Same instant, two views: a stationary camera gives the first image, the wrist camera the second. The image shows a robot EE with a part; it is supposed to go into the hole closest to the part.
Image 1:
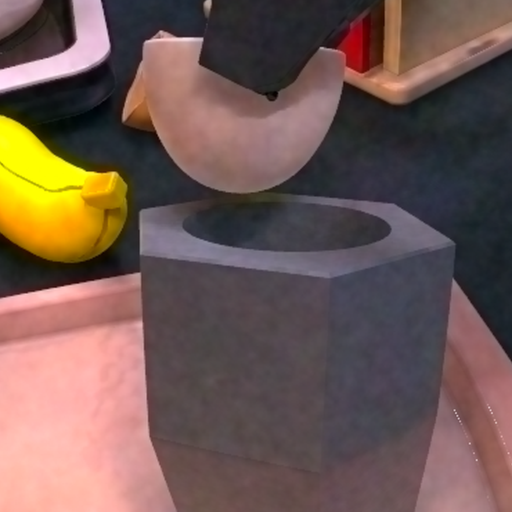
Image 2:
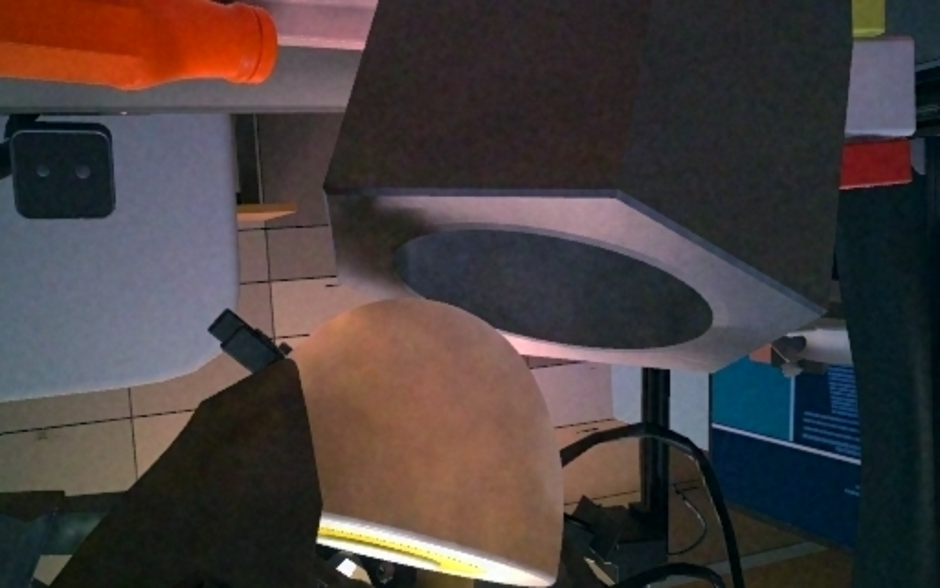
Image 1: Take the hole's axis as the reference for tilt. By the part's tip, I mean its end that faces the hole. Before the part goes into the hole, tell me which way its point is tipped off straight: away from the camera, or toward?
Toward
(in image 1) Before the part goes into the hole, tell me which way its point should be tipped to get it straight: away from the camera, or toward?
Away
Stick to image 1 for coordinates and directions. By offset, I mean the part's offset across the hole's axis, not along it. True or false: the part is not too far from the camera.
False
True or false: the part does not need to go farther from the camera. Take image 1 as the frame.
True
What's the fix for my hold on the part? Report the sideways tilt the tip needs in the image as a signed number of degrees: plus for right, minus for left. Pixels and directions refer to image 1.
3°
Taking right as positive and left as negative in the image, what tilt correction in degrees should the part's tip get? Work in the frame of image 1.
3°
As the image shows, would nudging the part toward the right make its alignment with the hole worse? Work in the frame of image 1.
No
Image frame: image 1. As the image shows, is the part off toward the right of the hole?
No
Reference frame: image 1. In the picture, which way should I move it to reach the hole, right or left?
right
